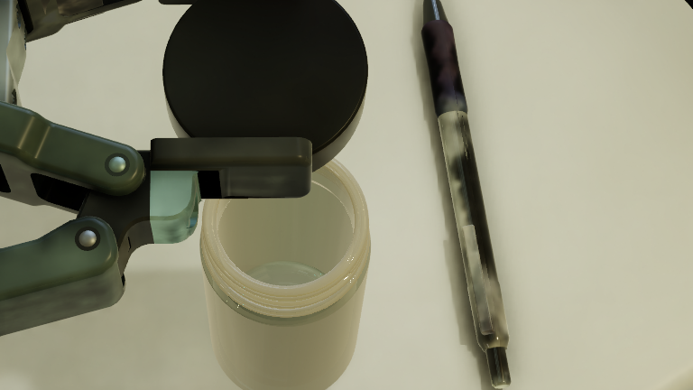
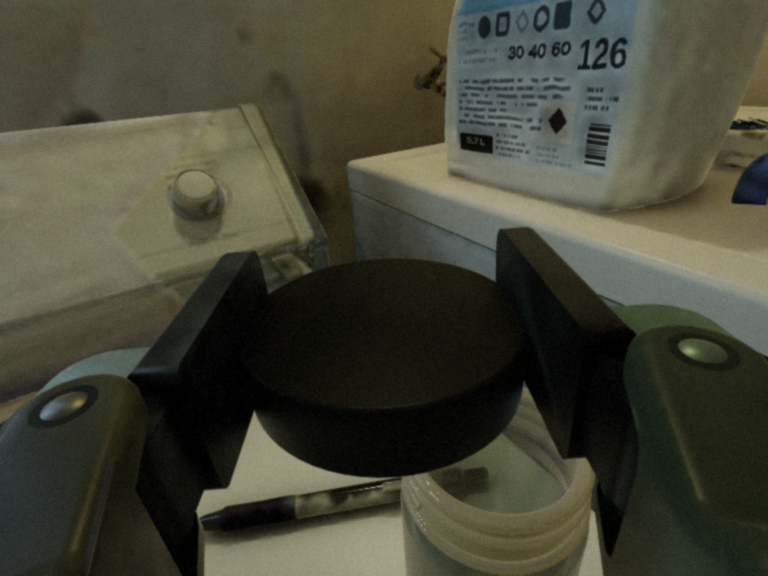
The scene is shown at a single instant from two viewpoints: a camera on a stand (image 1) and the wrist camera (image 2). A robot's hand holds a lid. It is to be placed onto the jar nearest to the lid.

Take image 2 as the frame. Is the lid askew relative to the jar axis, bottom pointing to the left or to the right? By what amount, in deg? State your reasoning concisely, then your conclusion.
Bottom at (385, 368)
10 mm back along its center line: (382, 326)
If it were straight, that would be at (381, 326)
The difference has a component of 0.6 px to the right
At about 5.3 px/mm, that's 0.6 / 5.3 = 0.1 mm
Its top leans asin(0.1 / 10) = 1° that way, so its bottom points to the left
Answer: 1° left
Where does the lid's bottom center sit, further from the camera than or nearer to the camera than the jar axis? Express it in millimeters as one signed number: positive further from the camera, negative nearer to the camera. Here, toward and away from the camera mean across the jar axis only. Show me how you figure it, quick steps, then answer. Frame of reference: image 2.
Image 2: bottom at (385, 368), jar at (494, 438)
Image 1: bottom at (265, 89), jar at (285, 217)
Let g be the gap along the axis, d the offset away from image 2's camera, and s the offset to the right in image 2
s ≈ -23.2 mm
In image 2 it looks 9.8 mm out along the axis: 0.68 g + 0.73 d + 0.12 s = 9.8
In image 1 it looks -5.4 mm across the axis (right is positive): 0.99 d - 0.13 s = -5.4
Solving: g = 27.6 mm, d = -8.5 mm
Answer: -8.5
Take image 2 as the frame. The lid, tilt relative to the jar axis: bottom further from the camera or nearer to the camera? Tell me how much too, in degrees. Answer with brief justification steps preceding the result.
Bottom at (385, 368)
10 mm back along its center line: (382, 326)
If it were straight, that would be at (381, 326)
The difference has a component of 0.2 px further from the camera
At about 3.05 px/mm, that's 0.2 / 3.05 = 0.1 mm
Its top leans asin(0.1 / 10) = 1° that way, so its bottom points nearer to the camera
Answer: 1° nearer
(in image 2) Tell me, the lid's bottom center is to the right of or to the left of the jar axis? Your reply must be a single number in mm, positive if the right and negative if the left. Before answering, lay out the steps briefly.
Bottom at (385, 368), jar at (494, 438)
Gap along the axis ≈ 27.4 mm
Pushed straight on, it lands at (394, 463)
Its miss has a component of 100.8 px to the left
Scale that way ≈ 4.34 px/mm
Offset = 100.8 / 4.34 = 23.2 mm
Answer: -23.2
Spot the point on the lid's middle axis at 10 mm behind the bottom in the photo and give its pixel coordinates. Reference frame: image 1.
(265, 72)
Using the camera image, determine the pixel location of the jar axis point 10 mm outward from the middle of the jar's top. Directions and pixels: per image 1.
(285, 204)
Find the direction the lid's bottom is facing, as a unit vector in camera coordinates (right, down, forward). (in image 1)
[-0.04, 0.35, 0.93]
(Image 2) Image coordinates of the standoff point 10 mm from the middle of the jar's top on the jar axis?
(497, 407)
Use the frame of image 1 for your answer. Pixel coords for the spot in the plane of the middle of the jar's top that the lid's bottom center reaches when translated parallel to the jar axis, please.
(266, 133)
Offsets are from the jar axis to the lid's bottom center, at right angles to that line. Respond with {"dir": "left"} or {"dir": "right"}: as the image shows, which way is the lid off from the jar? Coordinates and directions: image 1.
{"dir": "left"}
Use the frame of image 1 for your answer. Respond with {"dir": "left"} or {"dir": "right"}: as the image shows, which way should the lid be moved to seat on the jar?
{"dir": "right"}
